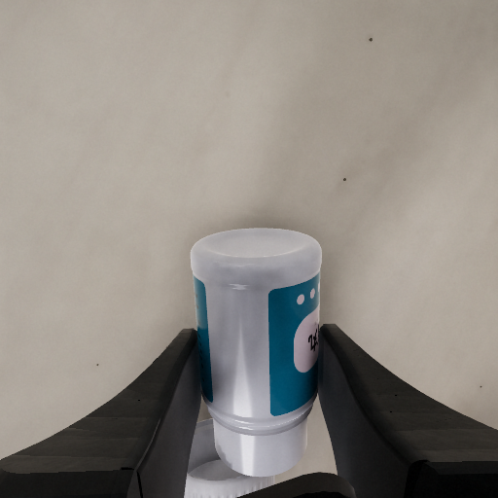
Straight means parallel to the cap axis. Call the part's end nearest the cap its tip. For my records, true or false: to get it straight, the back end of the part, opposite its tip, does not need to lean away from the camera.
False

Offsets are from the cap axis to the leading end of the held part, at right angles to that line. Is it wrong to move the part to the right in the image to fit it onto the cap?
Yes

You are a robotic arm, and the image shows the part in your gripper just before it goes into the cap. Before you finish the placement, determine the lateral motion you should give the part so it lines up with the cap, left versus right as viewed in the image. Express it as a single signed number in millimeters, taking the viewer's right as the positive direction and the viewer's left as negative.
-13 mm

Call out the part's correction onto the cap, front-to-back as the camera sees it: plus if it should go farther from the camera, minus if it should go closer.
+3 mm
